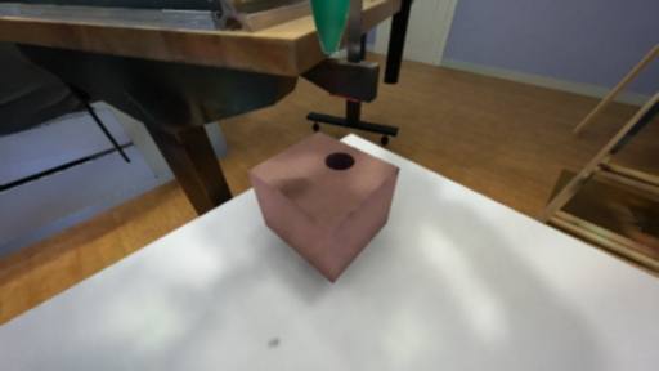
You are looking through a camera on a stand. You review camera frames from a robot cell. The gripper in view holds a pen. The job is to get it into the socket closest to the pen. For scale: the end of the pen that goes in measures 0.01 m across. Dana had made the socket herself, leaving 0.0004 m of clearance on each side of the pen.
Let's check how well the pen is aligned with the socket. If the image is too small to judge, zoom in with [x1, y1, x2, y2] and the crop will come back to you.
[150, 0, 440, 290]
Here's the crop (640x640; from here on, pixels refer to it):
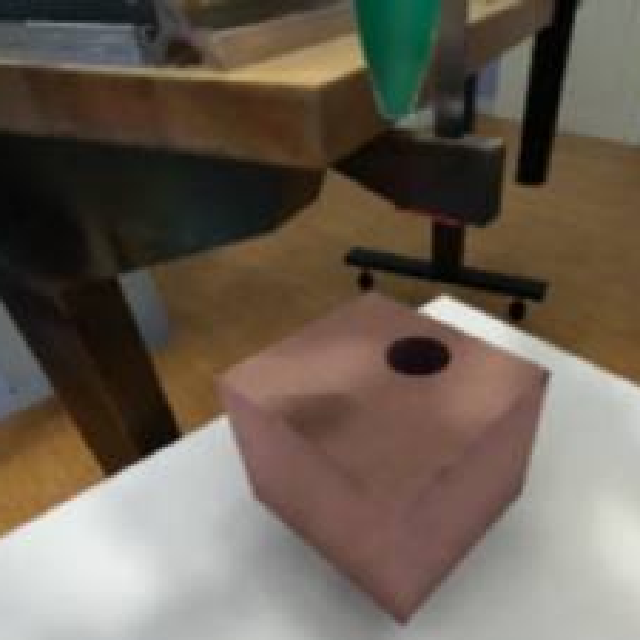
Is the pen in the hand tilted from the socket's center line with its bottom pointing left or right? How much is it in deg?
Left, 1°
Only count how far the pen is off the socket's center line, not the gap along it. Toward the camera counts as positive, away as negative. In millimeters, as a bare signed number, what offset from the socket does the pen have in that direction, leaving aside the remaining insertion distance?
2.9
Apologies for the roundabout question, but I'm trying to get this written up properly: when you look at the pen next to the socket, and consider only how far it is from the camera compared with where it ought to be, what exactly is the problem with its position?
It's too close to the camera
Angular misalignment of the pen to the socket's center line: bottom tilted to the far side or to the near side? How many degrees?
Near side, 7°
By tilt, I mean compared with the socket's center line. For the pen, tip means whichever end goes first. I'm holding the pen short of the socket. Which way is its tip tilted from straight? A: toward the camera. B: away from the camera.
A
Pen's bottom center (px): (396, 118)
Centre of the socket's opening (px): (418, 355)
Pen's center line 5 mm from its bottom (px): (396, 64)
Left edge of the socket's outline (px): (385, 355)
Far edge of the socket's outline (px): (417, 336)
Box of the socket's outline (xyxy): [385, 336, 451, 376]
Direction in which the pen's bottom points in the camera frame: [0.00, 0.81, 0.58]
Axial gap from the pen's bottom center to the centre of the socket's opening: 34.8 mm
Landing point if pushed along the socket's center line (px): (400, 366)
